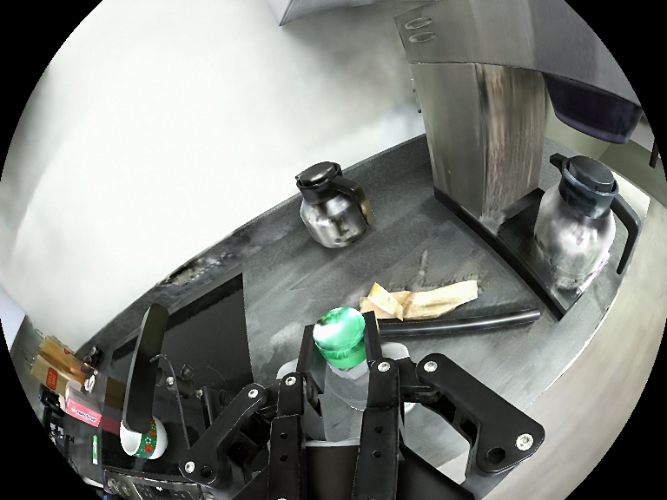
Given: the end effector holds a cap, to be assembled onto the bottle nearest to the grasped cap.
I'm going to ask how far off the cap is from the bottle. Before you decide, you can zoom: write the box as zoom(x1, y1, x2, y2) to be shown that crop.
zoom(310, 300, 410, 400)
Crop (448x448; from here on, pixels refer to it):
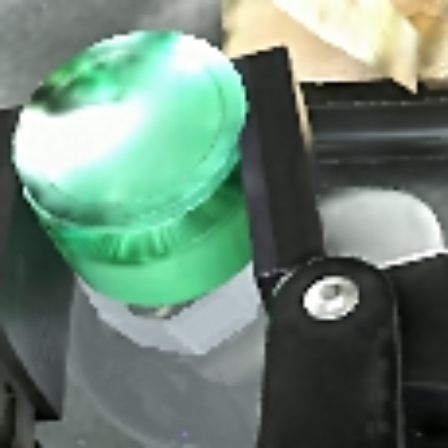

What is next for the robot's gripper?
Tilt the cap's rear end 2 degrees left and 12 degrees toward the bottom of the picture, pivoting on its leading end. Shift the cap 4.4 mm left and 2.7 mm toward the bottom of the picture. Then slide it straight on.
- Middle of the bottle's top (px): (155, 247)
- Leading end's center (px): (168, 207)
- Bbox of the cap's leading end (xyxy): [60, 117, 280, 307]
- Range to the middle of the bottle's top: 15.2 cm
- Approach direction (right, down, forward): [0.35, 0.66, 0.66]
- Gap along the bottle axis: 7.9 mm
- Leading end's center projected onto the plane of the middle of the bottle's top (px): (185, 226)
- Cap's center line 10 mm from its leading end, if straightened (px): (143, 181)
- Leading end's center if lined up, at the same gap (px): (137, 230)
